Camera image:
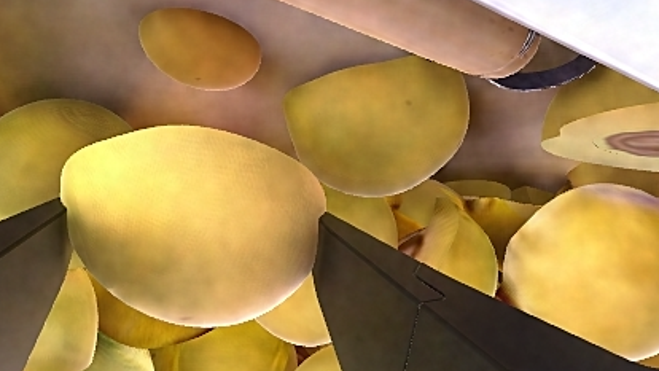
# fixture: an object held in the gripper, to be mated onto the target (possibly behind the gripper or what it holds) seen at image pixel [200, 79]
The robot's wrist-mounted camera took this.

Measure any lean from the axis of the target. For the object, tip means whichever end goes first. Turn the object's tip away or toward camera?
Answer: toward
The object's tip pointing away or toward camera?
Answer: away
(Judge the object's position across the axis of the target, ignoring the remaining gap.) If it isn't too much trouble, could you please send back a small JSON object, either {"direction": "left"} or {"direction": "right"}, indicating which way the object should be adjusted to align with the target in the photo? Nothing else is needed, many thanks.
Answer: {"direction": "right"}
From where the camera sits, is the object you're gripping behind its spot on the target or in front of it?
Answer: Behind
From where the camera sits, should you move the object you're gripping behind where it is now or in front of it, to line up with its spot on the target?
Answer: In front
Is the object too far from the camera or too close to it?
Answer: Too far from the camera, by 3.2 mm.
